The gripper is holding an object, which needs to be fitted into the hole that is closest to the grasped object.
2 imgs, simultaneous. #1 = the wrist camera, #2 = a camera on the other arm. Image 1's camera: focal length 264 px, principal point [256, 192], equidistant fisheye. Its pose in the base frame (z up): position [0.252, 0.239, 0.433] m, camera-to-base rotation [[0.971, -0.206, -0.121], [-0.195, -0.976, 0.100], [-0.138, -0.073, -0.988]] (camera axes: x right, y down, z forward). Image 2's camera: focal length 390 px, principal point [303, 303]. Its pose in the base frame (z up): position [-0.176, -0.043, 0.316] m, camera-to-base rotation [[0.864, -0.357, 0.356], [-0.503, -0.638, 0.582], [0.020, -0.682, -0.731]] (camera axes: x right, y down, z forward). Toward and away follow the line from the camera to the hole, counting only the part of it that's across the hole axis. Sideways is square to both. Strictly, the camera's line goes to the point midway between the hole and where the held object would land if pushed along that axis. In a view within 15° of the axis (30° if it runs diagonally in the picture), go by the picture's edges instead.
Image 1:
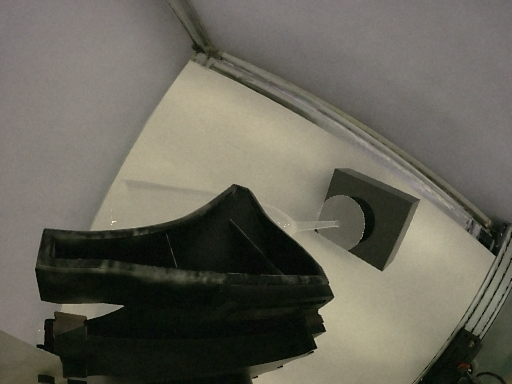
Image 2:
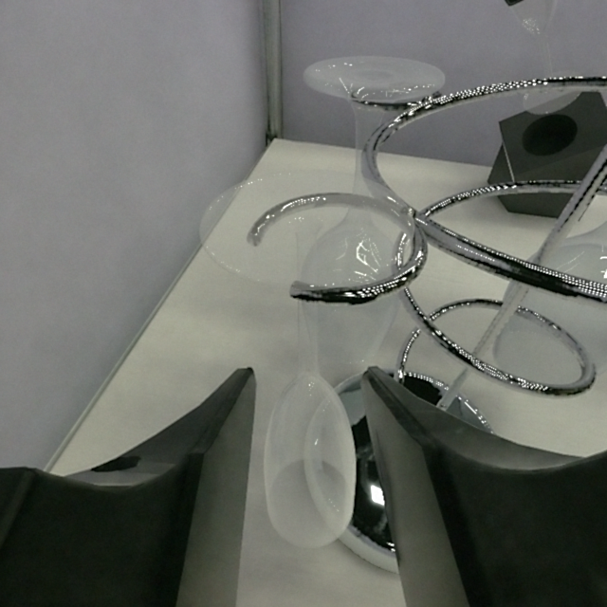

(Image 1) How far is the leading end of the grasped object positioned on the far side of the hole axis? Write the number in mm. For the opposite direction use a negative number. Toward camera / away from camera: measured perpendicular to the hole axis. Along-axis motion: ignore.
-13
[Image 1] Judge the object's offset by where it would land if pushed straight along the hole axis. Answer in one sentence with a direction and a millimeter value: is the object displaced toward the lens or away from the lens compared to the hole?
It is displaced 13 mm toward the lens.
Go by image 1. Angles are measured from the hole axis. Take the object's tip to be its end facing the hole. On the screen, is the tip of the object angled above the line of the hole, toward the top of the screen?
No
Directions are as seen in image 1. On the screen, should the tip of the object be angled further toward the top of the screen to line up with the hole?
Yes
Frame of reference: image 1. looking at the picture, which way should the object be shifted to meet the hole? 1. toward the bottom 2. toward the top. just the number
1
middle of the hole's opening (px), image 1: [353, 220]
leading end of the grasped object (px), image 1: [339, 223]
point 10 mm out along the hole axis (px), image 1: [349, 221]
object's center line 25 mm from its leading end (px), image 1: [326, 224]
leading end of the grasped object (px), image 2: [552, 93]
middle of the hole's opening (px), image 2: [548, 134]
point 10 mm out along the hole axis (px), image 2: [548, 129]
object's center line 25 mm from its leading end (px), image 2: [548, 75]
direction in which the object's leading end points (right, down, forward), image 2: [0.60, 0.38, 0.71]
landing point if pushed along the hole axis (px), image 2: [553, 125]
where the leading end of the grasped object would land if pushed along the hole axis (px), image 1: [361, 215]
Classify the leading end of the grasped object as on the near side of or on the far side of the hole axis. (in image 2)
far side
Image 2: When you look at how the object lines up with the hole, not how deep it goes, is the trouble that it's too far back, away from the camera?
Yes
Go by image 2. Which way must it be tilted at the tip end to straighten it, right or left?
left
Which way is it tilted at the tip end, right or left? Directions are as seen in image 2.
right
